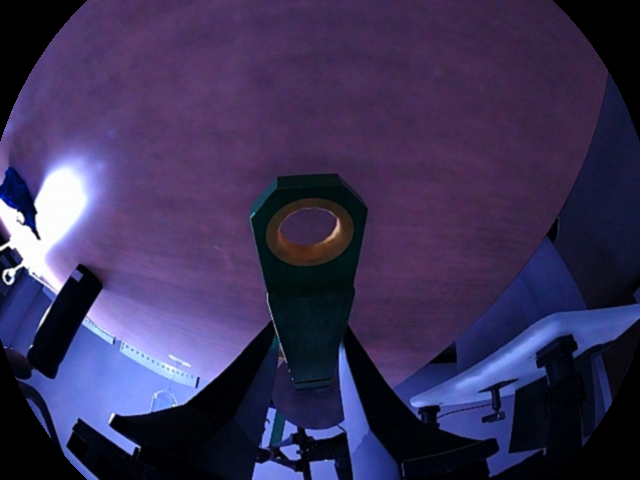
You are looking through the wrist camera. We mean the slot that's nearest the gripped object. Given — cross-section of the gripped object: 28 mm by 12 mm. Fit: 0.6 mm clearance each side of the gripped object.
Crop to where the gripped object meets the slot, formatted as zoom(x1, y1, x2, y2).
zoom(260, 330, 360, 430)
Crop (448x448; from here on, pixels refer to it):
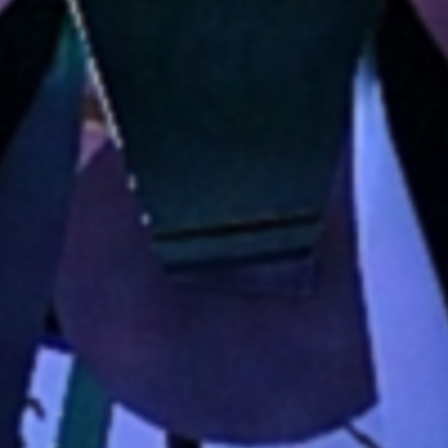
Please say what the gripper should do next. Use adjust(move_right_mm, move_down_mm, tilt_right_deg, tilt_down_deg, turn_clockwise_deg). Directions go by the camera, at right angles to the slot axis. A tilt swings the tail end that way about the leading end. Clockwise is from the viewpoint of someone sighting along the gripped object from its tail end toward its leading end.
adjust(-0.2, 0.7, -6, 0, 16)
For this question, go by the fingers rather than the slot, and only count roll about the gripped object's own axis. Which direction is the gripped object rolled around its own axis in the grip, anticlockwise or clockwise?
anticlockwise
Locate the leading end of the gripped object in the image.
[234, 239]
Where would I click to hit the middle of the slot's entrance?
[241, 258]
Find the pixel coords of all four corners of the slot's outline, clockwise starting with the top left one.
[177, 221], [316, 236], [309, 296], [167, 278]
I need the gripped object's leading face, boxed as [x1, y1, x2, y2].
[158, 202, 311, 276]
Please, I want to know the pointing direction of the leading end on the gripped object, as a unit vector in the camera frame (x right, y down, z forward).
[-0.02, 0.75, 0.66]
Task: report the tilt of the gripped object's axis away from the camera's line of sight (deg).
12.7°
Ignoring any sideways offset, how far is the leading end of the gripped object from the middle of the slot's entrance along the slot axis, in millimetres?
Can't tell exactly from nearly end-on: roughly 13 to 37 mm. A side view would settle it.
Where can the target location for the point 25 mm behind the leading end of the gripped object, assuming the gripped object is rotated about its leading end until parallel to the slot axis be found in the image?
[219, 209]
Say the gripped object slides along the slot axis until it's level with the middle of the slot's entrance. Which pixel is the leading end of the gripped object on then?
[242, 255]
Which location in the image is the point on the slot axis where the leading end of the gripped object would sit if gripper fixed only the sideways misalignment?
[233, 242]
